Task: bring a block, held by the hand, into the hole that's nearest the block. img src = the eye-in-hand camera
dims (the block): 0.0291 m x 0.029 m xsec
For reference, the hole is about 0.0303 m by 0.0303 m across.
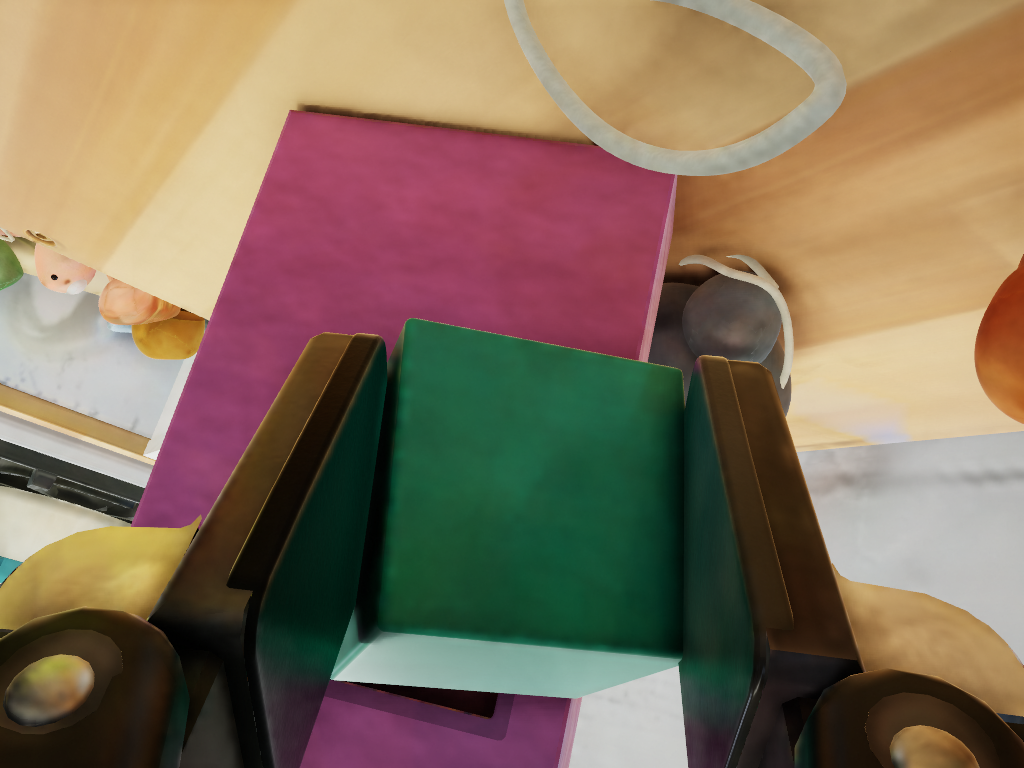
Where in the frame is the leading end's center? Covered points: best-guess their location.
(464, 561)

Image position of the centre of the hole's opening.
(409, 573)

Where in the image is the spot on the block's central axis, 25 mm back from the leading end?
(535, 495)

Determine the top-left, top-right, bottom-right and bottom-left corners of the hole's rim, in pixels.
(336, 445), (544, 486), (492, 720), (268, 664)

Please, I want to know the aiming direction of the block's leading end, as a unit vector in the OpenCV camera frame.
[-0.32, 0.42, 0.85]

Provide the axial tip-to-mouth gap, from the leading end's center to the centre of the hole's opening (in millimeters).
12.2 mm

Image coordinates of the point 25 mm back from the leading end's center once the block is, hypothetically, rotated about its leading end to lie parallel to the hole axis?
(417, 512)

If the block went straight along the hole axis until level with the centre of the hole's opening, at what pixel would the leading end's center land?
(480, 578)

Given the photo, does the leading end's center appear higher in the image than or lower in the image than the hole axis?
Lower

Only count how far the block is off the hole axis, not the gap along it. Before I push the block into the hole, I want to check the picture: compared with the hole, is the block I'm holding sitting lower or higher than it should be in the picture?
lower

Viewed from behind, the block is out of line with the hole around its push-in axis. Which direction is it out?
Counterclockwise

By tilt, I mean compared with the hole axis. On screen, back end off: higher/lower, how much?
Higher, 4°

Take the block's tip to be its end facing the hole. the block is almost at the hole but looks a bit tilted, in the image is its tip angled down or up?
its tip is angled down.
